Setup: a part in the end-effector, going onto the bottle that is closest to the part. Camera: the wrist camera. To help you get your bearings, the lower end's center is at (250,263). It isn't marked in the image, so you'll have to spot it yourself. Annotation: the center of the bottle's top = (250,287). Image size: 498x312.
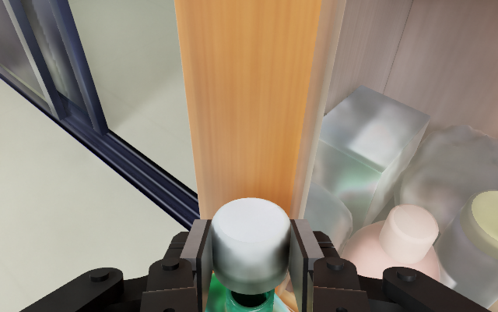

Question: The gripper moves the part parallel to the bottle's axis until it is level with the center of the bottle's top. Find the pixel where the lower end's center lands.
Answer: (249,287)
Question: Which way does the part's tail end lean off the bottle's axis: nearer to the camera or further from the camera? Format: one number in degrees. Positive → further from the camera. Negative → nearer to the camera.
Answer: 14
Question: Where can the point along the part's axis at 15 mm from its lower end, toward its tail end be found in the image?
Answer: (250,236)
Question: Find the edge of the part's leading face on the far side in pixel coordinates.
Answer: (251,237)
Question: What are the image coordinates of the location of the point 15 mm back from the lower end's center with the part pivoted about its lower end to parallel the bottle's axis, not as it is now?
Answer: (251,244)
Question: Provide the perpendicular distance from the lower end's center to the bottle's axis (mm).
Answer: 0
